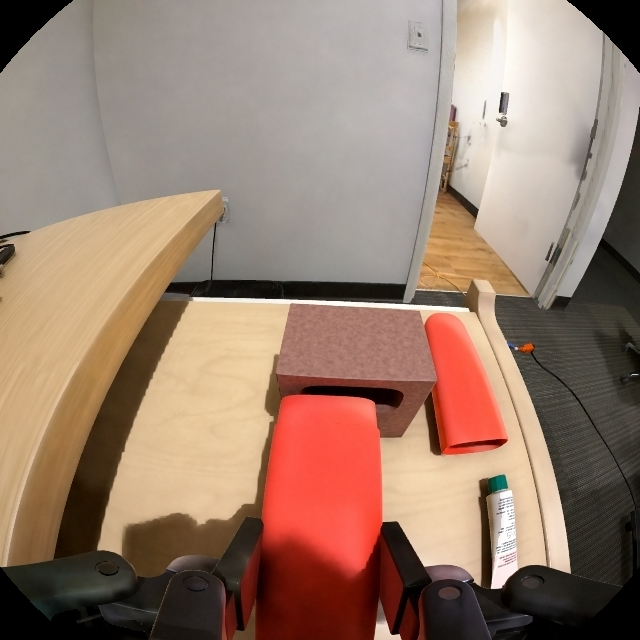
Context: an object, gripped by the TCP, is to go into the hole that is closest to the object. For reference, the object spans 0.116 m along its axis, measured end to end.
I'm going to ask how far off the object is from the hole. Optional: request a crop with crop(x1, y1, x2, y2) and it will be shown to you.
crop(190, 290, 530, 630)
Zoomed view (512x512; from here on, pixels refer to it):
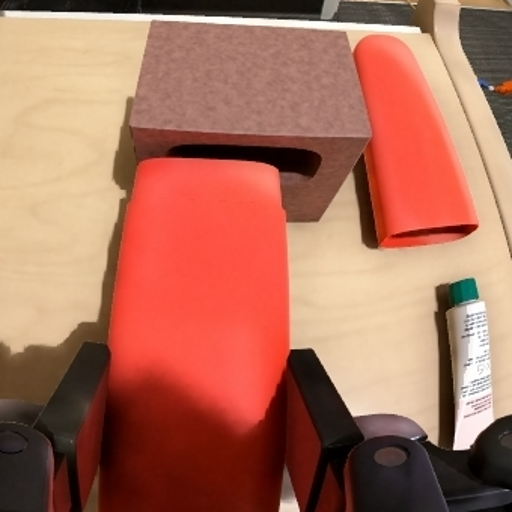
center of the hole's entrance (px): (243, 166)
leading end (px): (207, 176)
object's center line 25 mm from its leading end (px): (203, 255)
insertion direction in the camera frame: [0.07, -0.69, 0.72]
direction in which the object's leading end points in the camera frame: [0.06, -0.62, 0.78]
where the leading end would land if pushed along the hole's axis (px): (208, 164)
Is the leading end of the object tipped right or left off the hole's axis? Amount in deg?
1 degree left
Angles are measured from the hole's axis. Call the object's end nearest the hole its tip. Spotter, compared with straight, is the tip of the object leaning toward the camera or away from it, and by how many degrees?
Away from the camera, 5°
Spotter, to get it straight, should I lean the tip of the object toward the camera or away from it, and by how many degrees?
Toward the camera, 5°
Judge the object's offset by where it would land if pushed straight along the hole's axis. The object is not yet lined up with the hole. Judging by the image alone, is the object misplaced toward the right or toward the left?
Toward the left
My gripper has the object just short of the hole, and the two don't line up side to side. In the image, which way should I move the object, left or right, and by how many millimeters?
Right, 10.2 mm
